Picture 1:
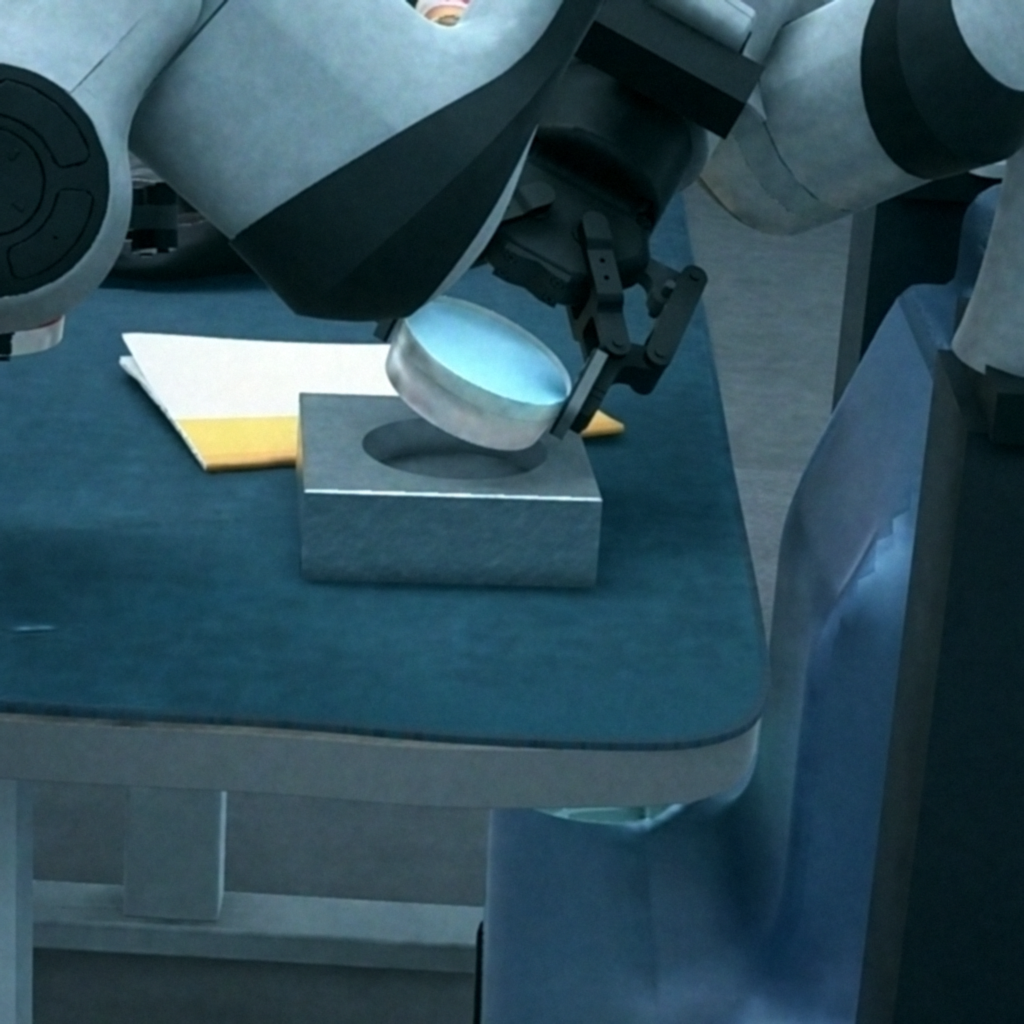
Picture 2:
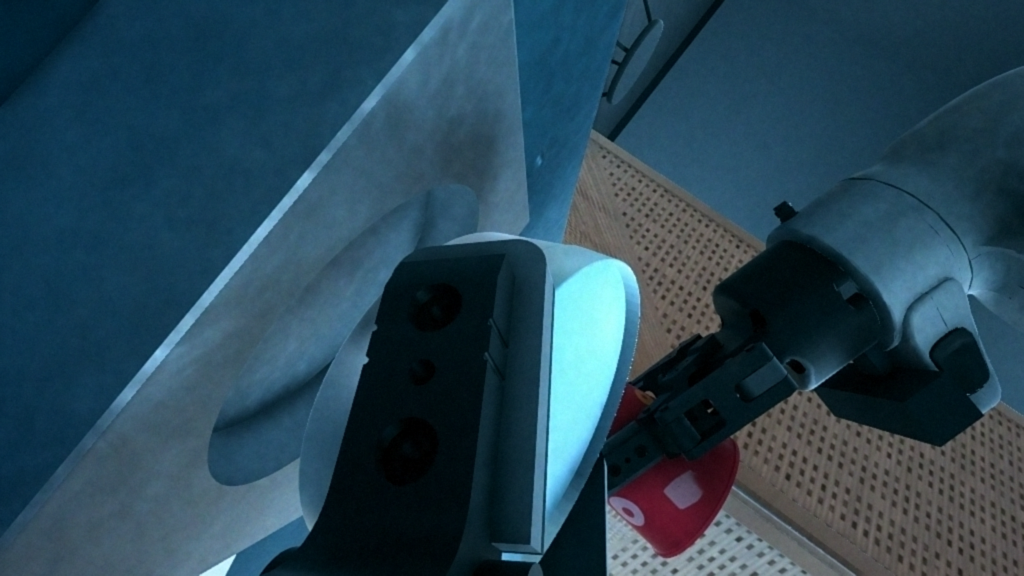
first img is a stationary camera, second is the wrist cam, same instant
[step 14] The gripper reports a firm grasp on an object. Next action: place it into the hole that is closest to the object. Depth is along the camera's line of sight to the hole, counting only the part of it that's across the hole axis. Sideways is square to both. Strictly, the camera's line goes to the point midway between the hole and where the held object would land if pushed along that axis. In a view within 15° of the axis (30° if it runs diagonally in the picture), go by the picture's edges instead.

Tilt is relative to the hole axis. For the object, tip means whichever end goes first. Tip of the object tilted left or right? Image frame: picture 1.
Left
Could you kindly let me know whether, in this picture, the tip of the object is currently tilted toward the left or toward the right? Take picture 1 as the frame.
The tip is tilted toward the left.
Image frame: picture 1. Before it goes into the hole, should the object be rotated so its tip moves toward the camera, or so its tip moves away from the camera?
It should be rotated so its tip moves toward the camera.
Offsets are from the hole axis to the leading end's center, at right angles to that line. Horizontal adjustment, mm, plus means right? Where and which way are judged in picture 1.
-1.4 mm
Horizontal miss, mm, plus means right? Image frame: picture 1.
1.4 mm
